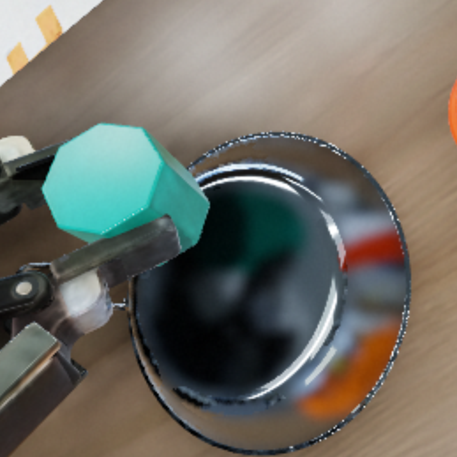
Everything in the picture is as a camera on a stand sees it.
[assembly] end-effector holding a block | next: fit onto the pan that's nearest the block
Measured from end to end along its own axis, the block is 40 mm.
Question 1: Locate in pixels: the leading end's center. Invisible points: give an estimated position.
[158, 216]

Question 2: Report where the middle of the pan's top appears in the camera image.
[227, 284]

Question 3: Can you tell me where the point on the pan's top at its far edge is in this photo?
[135, 268]

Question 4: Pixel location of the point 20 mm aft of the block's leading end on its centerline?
[132, 198]

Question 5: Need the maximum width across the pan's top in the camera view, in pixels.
234 px

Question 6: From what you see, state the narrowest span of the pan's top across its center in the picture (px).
198 px

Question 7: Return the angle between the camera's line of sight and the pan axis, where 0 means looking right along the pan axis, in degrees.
33.3°

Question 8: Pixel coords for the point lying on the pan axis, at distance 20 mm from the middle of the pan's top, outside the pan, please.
[195, 281]

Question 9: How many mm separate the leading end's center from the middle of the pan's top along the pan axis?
18.7 mm

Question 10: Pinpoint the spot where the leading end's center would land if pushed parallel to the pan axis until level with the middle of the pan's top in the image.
[189, 223]

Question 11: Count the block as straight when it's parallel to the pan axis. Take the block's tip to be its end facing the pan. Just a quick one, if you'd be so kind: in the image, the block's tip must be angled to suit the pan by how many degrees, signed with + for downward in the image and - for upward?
-11.7°

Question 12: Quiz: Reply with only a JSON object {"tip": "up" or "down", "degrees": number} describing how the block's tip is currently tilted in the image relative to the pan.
{"tip": "down", "degrees": 11.7}

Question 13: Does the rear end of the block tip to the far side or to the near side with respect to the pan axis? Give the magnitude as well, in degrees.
near side, 10.9°

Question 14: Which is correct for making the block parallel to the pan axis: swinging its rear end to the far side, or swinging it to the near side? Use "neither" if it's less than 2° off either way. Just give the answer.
far side

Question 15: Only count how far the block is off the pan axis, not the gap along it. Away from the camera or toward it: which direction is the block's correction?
Toward the camera.
